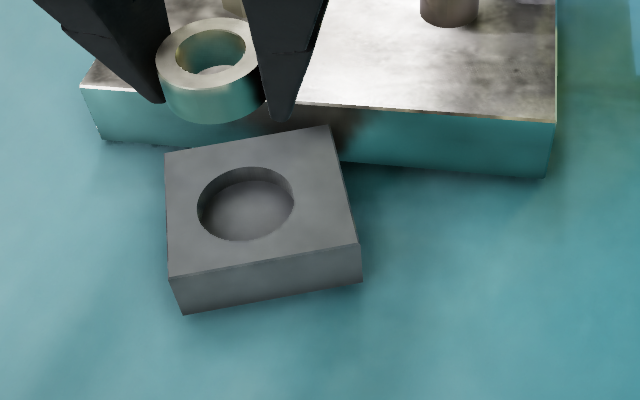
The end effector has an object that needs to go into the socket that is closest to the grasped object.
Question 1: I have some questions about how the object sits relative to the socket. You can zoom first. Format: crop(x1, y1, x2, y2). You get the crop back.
crop(100, 30, 430, 360)
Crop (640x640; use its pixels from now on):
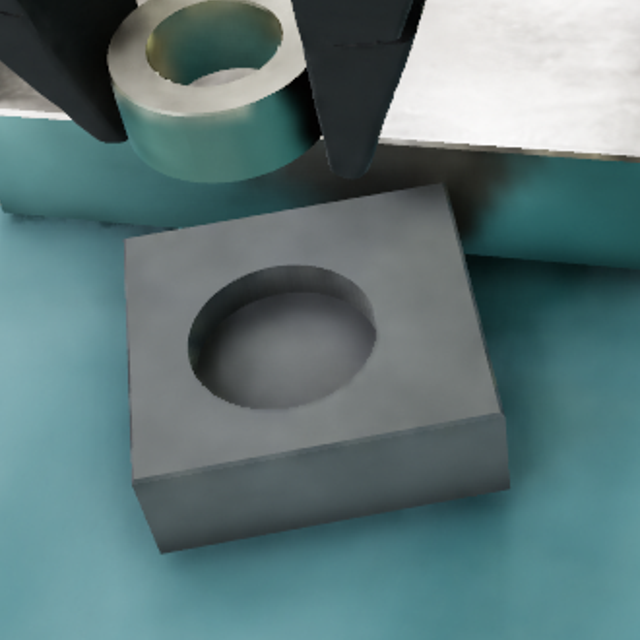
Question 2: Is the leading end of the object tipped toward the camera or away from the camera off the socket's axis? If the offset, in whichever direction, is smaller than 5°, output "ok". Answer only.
ok
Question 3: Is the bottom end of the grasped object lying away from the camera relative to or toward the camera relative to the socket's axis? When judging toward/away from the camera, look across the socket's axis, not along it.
toward
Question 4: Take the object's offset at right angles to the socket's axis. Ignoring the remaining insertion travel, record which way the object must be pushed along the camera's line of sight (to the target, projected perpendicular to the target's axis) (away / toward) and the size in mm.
Away, 7 mm
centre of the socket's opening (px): (282, 334)
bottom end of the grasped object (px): (231, 111)
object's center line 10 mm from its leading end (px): (215, 44)
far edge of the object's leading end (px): (215, 48)
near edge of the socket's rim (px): (299, 406)
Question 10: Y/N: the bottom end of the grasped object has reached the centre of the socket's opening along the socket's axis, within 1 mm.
no
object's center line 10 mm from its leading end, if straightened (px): (215, 43)
